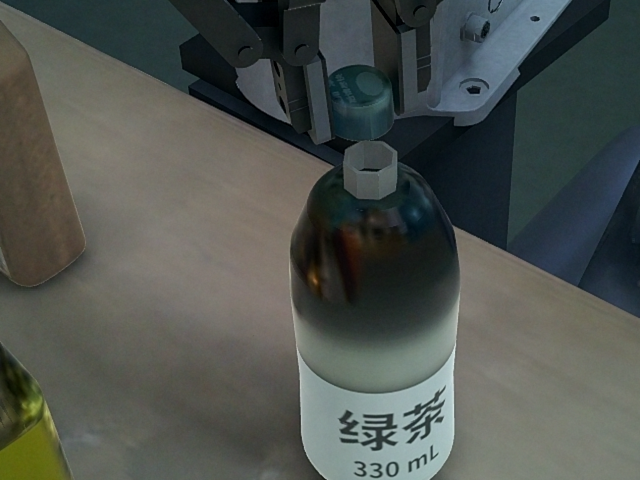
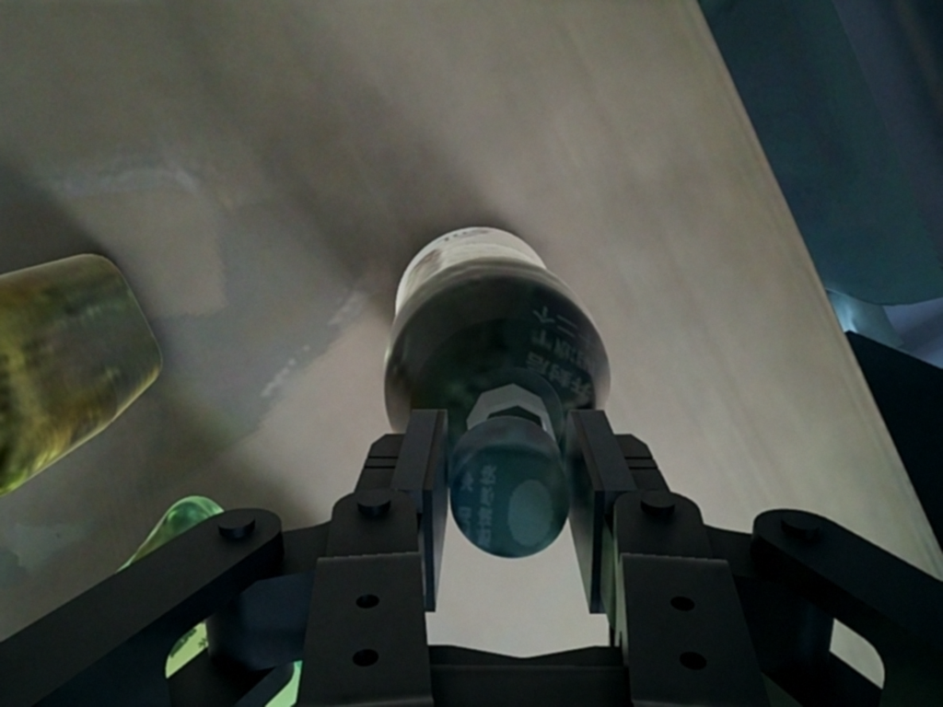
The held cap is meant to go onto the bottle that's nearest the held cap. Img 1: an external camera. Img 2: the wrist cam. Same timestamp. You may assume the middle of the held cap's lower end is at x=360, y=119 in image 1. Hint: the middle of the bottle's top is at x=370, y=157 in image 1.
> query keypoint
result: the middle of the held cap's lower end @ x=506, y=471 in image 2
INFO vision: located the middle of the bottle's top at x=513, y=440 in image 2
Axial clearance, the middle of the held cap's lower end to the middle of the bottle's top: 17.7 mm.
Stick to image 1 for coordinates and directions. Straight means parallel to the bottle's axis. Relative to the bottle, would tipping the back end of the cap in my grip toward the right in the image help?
Yes
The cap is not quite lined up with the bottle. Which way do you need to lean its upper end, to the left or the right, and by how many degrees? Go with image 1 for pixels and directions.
To the right, 3°
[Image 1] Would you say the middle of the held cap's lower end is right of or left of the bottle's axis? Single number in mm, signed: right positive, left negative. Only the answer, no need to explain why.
-2.9
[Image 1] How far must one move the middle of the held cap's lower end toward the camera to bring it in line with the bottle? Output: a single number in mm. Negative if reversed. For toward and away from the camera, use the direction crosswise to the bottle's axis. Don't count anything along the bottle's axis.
-1.2
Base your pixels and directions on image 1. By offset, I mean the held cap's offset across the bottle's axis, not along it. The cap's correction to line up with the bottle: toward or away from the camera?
Away
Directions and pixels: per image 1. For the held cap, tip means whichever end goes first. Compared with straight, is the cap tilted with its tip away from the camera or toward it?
It's tilted with its tip away from the camera.
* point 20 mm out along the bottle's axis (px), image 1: x=368, y=112
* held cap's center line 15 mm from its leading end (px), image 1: x=357, y=85
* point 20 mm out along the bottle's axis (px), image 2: x=523, y=475
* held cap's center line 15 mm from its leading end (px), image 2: x=510, y=504
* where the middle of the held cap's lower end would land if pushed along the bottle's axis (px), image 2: x=499, y=441
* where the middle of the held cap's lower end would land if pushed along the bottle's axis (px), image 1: x=362, y=159
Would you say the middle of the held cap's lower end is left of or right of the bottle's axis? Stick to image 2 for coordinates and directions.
left
